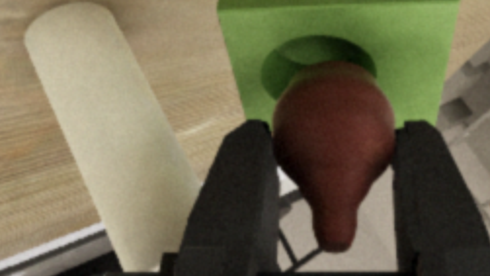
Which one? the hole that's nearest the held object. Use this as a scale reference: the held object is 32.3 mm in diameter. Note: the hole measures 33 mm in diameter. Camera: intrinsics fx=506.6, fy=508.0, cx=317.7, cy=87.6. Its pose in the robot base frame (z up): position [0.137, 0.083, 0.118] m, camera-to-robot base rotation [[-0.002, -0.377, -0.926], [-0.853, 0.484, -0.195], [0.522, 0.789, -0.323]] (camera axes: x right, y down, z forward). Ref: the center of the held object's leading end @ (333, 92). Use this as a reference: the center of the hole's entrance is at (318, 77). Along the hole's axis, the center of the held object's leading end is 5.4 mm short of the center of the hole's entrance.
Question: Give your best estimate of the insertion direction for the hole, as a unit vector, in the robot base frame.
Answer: [-0.32, -0.50, -0.81]

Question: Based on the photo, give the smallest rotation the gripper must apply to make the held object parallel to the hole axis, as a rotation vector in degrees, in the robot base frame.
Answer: [0, -1, 0]
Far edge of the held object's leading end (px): (332, 121)
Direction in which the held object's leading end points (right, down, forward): [0.01, -0.75, 0.66]

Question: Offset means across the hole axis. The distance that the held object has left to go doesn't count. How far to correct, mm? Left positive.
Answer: 4 mm

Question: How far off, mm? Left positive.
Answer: -4 mm
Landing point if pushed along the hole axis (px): (332, 78)
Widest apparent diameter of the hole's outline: 116 px
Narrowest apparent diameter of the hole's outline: 78 px
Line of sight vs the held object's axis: 49°
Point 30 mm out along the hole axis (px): (318, 168)
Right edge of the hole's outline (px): (376, 76)
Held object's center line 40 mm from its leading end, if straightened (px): (336, 228)

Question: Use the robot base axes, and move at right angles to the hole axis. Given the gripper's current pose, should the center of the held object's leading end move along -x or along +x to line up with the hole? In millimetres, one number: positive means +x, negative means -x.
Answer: 0
